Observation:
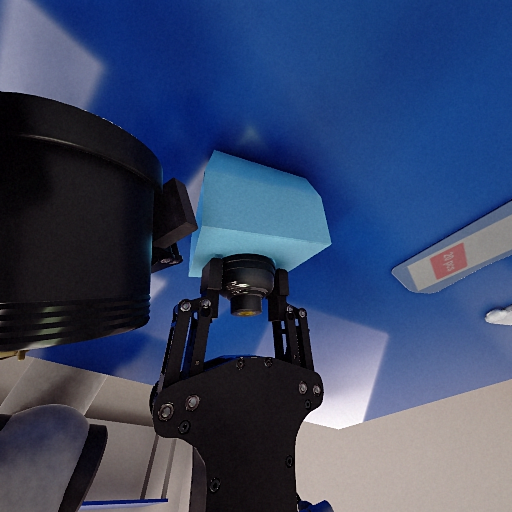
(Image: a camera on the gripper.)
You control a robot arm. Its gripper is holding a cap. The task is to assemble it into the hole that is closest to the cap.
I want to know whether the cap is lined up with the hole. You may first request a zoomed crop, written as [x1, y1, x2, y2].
[180, 220, 310, 350]
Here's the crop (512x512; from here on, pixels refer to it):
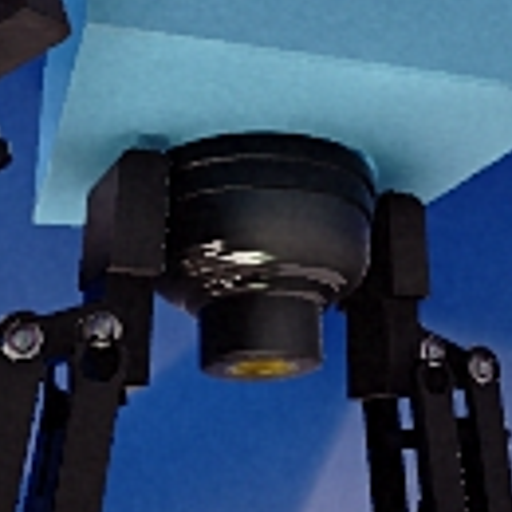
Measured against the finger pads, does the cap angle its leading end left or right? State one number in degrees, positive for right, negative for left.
0
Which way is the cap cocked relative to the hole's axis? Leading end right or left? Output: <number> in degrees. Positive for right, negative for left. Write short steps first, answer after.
Leading end at (255, 185)
30 mm back along its center line: (261, 361)
If it were straight, that would be at (262, 364)
The difference has a component of 0.4 px left
At about 6.39 px/mm, that's 0.4 / 6.39 = 0.1 mm
Its tail end leans asin(0.1 / 30) = 0° that way
=> 0
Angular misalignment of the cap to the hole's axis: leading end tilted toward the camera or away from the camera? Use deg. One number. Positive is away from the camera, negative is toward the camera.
5
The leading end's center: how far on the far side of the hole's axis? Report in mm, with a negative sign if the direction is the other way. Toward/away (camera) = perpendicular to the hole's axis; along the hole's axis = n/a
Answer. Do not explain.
-2.8
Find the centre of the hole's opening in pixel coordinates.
(254, 182)
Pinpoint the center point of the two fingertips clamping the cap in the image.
(262, 214)
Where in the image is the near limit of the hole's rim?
(252, 133)
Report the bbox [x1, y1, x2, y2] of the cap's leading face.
[133, 128, 374, 230]
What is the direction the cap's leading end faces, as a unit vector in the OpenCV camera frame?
[-0.06, -0.88, 0.46]
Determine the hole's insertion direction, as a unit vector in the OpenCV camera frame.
[-0.06, -0.92, 0.39]
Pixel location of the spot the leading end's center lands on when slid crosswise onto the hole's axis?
(254, 191)
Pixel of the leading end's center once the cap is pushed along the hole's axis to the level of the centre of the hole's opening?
(254, 176)
